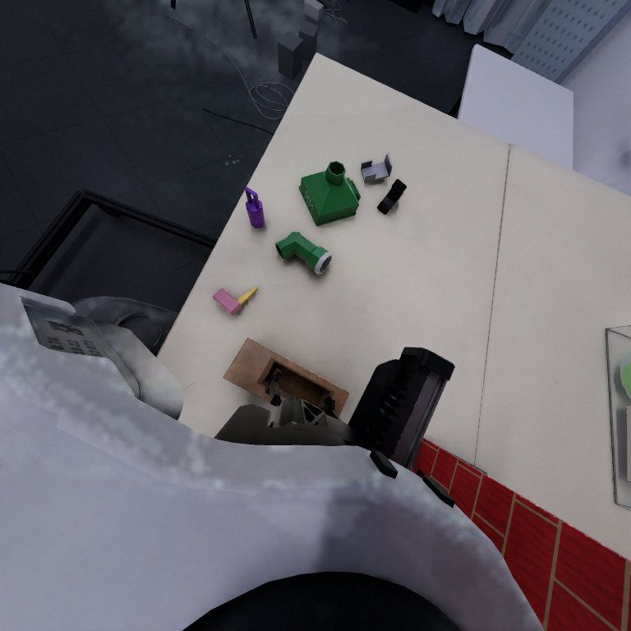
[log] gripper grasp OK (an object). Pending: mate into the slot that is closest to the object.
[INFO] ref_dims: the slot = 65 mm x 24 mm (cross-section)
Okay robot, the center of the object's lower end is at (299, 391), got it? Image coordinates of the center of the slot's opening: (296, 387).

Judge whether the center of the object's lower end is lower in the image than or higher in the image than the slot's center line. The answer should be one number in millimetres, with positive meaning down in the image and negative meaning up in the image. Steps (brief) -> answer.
Leading end at (299, 391), slot at (296, 387)
Gap along the axis ≈ 5.9 mm
Pushed straight in, it lands at (298, 390)
Its miss has a component of 3.1 px down in the image
Scale that way ≈ 1.05 px/mm
Offset = 3.1 / 1.05 = 3.0 mm
So: 3.0

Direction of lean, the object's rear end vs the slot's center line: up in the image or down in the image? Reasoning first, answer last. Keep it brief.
Leading end at (299, 391)
20 mm back along its center line: (302, 399)
If it were straight, that would be at (300, 395)
The difference has a component of 3.5 px down in the image
At about 1.22 px/mm, that's 3.5 / 1.22 = 2.9 mm
Its rear end leans asin(2.9 / 20) = 8° that way, so its leading end points up in the image
So: Down

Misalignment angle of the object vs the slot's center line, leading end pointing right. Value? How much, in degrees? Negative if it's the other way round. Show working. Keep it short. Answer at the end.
Leading end at (299, 391)
20 mm back along its center line: (302, 399)
If it were straight, that would be at (300, 395)
The difference has a component of 2.3 px right
At about 1.15 px/mm, that's 2.3 / 1.15 = 2.0 mm
Its rear end leans asin(2.0 / 20) = 6° that way, so its leading end points left
So: -6

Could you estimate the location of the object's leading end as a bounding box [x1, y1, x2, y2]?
[267, 371, 328, 410]

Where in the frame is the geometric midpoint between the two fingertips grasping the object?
(291, 405)

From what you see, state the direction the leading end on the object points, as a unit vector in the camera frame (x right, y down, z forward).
[-0.24, 0.05, 0.97]

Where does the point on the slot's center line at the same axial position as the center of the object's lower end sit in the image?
(297, 388)
